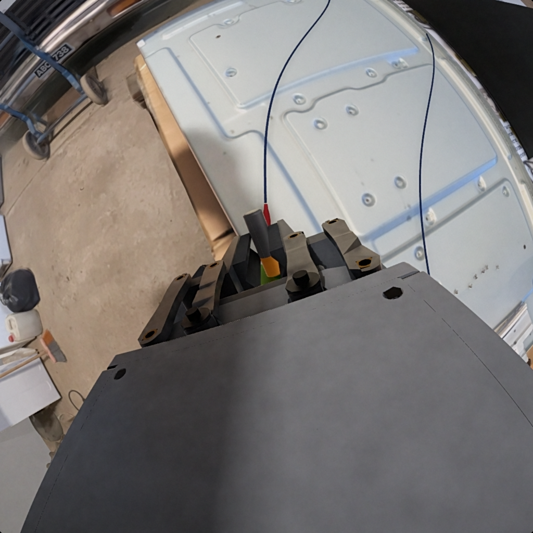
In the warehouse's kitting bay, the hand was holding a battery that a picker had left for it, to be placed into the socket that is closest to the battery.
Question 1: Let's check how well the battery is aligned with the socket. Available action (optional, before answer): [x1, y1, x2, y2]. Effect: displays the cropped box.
[220, 210, 330, 320]
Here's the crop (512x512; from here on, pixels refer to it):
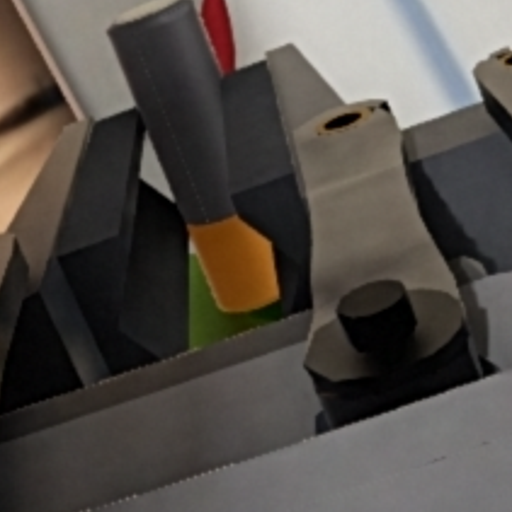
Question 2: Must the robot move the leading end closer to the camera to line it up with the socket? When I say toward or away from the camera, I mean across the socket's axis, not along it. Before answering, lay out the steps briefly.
Leading end at [262, 299], socket at [288, 288]
Gap along the axis ≈ 1.1 mm
Pushed straight in, it lands at [264, 304]
Its miss has a component of 7.4 px closer to the camera
Scale that way ≈ 3.32 px/mm
Offset = 7.4 / 3.32 = 2.2 mm
Answer: no
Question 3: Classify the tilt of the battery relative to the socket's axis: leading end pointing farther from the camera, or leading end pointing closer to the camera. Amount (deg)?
closer, 9°
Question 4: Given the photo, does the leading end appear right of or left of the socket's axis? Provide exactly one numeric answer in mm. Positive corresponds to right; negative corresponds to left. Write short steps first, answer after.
Leading end at [262, 299], socket at [288, 288]
Gap along the axis ≈ 1.1 mm
Pushed straight in, it lands at [264, 304]
Its miss has a component of 27.8 px left
Scale that way ≈ 6.17 px/mm
Offset = 27.8 / 6.17 = 4.5 mm
Answer: -4.5
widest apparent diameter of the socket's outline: 104 px
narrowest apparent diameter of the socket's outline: 55 px
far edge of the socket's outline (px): [279, 263]
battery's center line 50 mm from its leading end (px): [147, 11]
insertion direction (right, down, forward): [0.29, 0.81, 0.50]
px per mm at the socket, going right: 6.1
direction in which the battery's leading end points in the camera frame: [0.35, 0.87, 0.36]
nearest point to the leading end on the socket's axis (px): [286, 283]
